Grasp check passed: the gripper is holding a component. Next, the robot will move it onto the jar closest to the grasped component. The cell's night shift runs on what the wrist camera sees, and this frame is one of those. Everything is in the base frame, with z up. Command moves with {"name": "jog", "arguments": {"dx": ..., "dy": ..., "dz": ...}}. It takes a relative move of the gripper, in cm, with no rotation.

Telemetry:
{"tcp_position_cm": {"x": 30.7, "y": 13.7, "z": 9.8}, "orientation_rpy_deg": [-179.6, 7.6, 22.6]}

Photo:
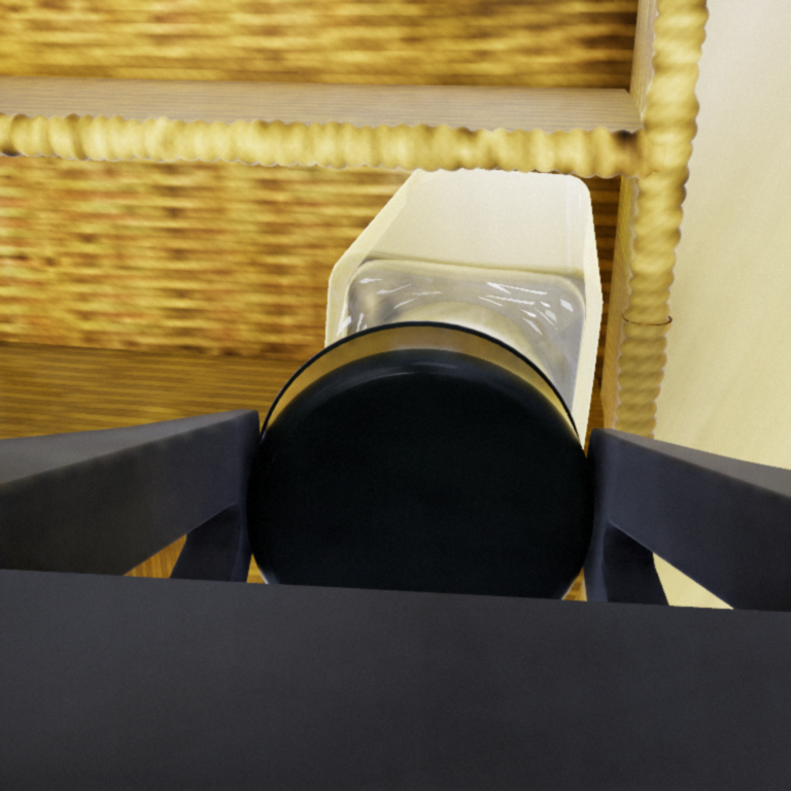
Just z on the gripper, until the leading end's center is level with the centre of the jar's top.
{"name": "jog", "arguments": {"dx": 0.0, "dy": 0.0, "dz": -0.5}}
